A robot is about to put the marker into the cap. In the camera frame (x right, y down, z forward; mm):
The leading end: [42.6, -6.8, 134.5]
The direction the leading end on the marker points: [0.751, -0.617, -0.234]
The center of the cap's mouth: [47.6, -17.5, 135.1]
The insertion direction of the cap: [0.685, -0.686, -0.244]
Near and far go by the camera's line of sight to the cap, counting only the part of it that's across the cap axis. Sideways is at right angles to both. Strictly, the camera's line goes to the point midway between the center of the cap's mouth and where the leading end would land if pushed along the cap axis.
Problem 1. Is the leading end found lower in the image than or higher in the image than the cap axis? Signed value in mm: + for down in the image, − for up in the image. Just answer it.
4.4

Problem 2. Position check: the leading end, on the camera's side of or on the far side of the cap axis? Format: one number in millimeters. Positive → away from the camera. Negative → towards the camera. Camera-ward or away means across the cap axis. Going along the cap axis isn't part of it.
-2.6

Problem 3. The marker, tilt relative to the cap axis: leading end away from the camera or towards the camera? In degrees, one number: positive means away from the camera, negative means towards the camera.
1

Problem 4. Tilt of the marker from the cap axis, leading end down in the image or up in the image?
Down
